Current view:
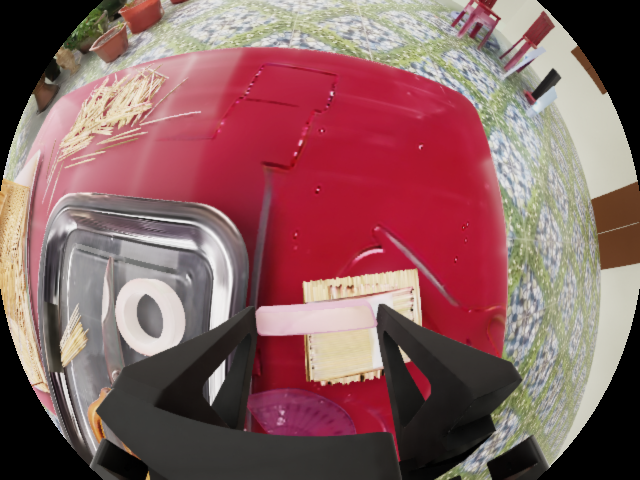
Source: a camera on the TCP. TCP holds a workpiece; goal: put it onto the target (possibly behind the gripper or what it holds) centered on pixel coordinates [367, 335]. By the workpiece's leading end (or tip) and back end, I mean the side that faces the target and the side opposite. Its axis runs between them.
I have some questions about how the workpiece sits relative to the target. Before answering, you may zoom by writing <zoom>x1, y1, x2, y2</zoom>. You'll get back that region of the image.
<zoom>200, 140, 510, 450</zoom>
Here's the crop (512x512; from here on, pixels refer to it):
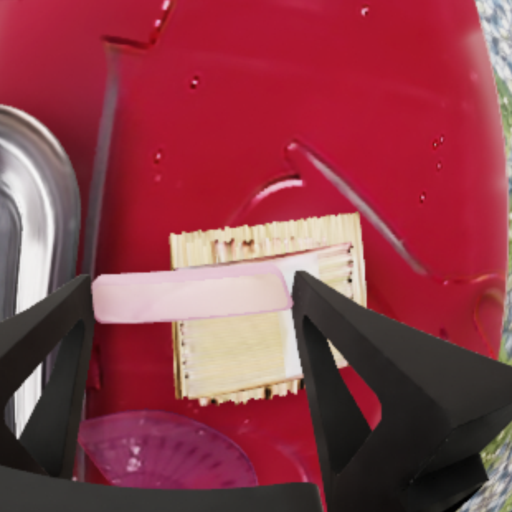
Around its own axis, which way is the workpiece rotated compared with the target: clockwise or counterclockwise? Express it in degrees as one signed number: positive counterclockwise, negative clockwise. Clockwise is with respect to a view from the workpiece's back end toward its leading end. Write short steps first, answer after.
Across its leading end, its midline runs from [98, 294] to [287, 280]
Matched to the target, that would run from [97, 293] to [287, 281]
So it's rolled about 1° counterclockwise
So: 1
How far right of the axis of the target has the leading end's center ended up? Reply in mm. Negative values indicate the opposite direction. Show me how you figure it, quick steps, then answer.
Leading end at [191, 290], target at [276, 322]
Gap along the axis ≈ 7.9 mm
Pushed straight on, it lands at [188, 286]
Its miss has a component of 88.3 px left
Scale that way ≈ 2.7 px/mm
Offset = 88.3 / 2.7 = 32.7 mm
So: -32.7
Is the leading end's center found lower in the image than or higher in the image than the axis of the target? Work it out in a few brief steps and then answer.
Leading end at [191, 290], target at [276, 322]
Gap along the axis ≈ 7.9 mm
Pushed straight on, it lands at [188, 286]
Its miss has a component of 40.5 px up in the image
Scale that way ≈ 2.66 px/mm
Offset = 40.5 / 2.66 = 15.2 mm
So: higher
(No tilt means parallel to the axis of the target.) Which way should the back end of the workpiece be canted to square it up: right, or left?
It should be canted right.
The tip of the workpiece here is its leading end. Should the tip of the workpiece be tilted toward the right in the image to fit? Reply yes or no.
no
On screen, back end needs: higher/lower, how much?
Higher, 10°
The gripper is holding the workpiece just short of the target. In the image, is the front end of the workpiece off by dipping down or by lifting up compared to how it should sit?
up
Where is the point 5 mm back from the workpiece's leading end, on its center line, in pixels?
[191, 295]
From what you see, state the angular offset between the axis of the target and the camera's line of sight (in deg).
25
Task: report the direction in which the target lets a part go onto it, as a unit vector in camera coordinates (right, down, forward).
[-0.15, 0.18, 0.97]
